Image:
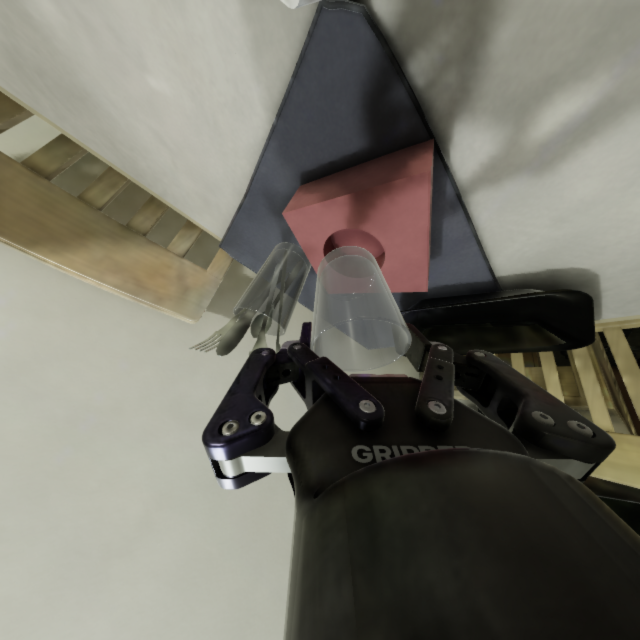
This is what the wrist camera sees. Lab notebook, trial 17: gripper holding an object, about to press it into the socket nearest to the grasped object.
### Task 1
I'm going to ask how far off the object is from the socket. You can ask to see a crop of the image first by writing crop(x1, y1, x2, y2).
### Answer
crop(250, 170, 440, 360)
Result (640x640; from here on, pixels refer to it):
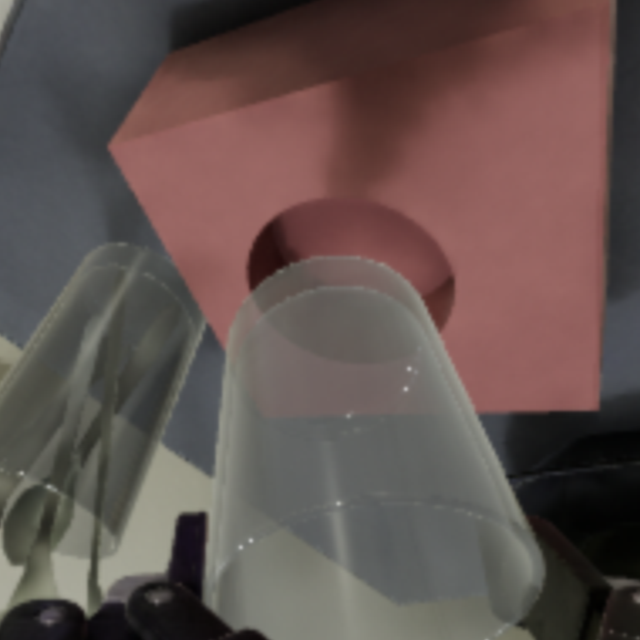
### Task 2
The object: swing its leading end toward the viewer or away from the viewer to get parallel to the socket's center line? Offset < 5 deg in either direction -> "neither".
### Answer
Toward
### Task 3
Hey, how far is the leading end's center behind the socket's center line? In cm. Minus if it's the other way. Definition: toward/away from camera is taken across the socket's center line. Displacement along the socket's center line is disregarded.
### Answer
0.6
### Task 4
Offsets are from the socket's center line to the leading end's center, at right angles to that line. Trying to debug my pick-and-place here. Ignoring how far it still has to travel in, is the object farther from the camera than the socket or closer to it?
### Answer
Farther
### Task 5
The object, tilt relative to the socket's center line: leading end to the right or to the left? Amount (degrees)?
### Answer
Left, 16.4 deg
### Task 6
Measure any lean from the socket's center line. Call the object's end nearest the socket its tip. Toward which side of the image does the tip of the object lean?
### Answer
Left
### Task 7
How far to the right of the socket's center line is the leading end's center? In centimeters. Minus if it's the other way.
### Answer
-0.1
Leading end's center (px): (326,345)
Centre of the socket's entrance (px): (346,291)
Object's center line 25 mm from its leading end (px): (334,395)
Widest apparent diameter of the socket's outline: 210 px
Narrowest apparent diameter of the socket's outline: 163 px
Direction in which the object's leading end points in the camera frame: [-0.01, -0.76, 0.64]
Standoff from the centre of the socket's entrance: 1.9 cm
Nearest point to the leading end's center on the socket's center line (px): (332,333)
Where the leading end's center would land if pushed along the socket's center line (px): (339,303)
